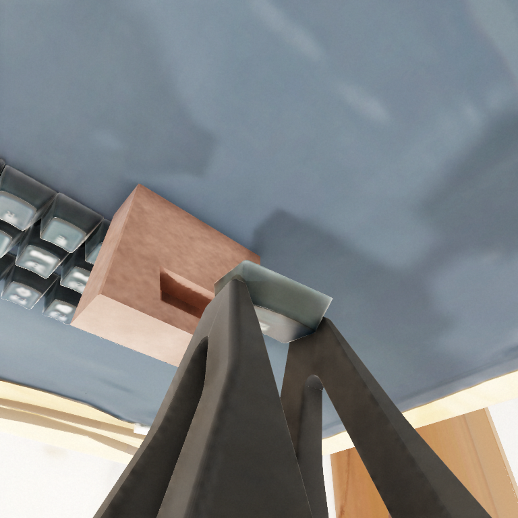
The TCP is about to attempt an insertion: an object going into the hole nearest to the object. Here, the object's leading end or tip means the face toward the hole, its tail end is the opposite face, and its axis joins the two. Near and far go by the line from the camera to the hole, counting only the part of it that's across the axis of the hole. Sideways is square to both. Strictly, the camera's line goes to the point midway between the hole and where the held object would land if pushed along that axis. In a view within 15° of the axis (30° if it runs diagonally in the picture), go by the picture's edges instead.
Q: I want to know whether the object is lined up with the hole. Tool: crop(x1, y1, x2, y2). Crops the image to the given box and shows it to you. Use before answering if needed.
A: crop(80, 170, 390, 480)
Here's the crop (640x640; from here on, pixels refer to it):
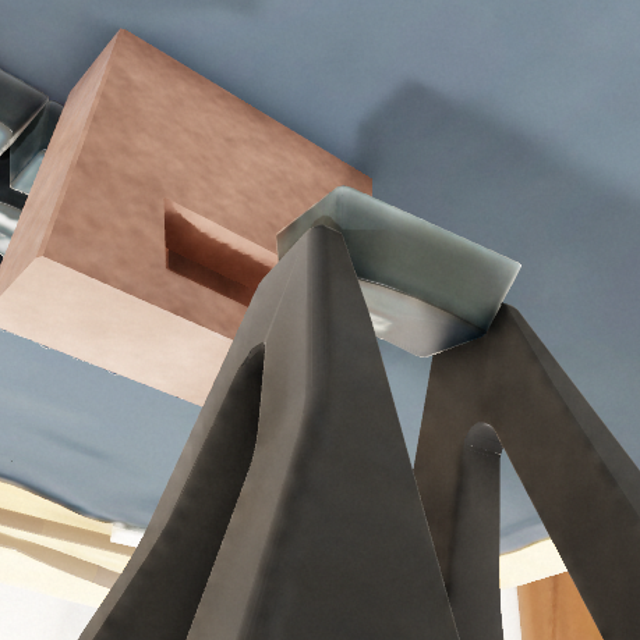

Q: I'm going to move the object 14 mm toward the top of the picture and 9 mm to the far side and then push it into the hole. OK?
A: No. Swing the object's tail end 13° to the far side, pivoting on its leading end. Then make that move, and slide it straight in.
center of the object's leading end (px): [356, 302]
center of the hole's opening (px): [240, 268]
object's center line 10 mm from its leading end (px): [398, 277]
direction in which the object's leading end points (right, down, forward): [-0.53, 0.42, 0.73]
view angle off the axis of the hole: 46°
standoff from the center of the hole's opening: 22 mm
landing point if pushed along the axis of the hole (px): [260, 367]
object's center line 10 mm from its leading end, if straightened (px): [406, 269]
